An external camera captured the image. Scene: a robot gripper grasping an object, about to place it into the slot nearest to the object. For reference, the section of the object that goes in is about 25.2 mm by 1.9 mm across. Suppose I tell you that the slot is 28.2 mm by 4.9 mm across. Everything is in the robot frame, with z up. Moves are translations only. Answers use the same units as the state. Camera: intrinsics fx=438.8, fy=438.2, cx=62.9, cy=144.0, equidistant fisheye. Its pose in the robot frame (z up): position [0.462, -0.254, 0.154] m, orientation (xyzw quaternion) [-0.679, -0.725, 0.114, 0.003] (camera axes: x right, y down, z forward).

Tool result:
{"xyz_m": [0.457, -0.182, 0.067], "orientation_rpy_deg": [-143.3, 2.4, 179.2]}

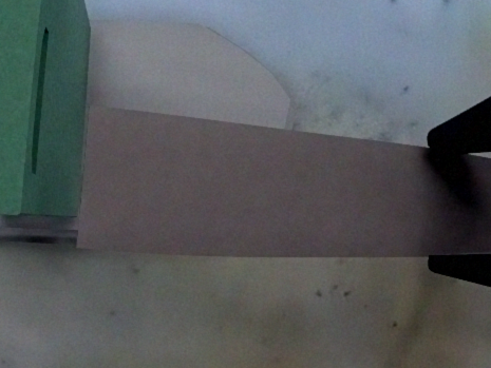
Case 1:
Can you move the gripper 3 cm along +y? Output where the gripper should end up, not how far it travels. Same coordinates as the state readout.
[0.457, -0.152, 0.067]
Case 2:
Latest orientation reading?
[-143.3, 2.4, 179.2]
